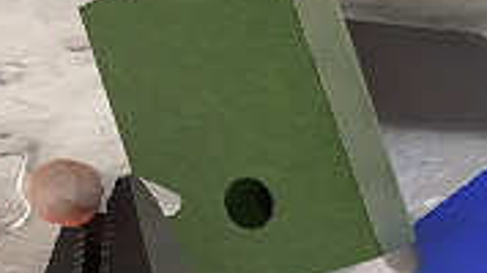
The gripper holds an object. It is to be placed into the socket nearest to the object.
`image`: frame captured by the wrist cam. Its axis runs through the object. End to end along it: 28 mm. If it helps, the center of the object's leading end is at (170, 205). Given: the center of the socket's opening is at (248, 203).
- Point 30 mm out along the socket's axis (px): (168, 211)
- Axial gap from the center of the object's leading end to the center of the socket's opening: 20 mm
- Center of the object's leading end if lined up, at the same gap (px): (198, 208)
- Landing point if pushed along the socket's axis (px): (224, 201)
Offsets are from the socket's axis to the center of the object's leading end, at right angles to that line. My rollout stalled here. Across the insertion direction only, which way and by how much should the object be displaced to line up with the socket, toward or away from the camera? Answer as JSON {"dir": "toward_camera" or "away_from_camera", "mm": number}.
{"dir": "toward_camera", "mm": 3}
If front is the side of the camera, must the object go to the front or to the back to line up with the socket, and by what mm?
To the front, 3 mm.
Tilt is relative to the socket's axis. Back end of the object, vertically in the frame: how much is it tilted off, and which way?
6°, up
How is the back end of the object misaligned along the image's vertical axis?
Tilted up
